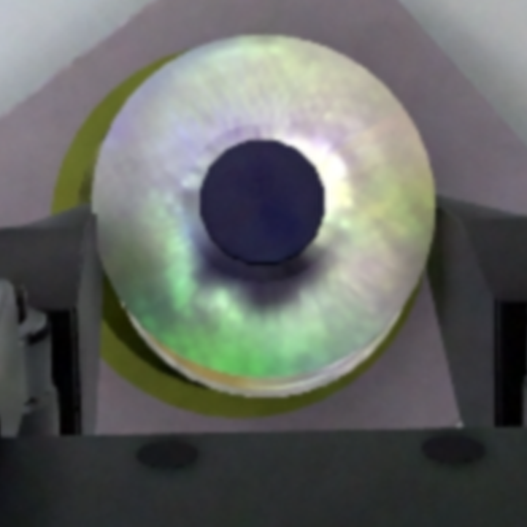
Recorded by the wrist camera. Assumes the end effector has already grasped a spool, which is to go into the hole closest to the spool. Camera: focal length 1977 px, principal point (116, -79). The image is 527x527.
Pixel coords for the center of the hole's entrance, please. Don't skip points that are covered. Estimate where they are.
(238, 224)

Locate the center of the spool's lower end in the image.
(261, 241)

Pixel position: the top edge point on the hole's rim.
(235, 65)

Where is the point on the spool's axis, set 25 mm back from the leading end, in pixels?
(262, 206)

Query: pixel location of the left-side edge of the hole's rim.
(74, 226)

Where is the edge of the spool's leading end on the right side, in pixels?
(415, 239)

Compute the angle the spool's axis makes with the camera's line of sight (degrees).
9°

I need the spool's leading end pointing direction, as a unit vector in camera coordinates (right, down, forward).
[0.07, 0.31, 0.95]

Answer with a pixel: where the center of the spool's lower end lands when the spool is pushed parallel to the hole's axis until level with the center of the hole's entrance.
(261, 253)

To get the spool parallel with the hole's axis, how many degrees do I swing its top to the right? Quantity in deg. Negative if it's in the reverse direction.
0

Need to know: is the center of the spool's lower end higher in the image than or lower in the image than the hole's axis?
Lower

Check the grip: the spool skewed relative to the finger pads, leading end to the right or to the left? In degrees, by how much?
Right, 1°

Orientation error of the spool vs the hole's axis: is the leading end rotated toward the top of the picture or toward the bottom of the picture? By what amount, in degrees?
Up, 1°
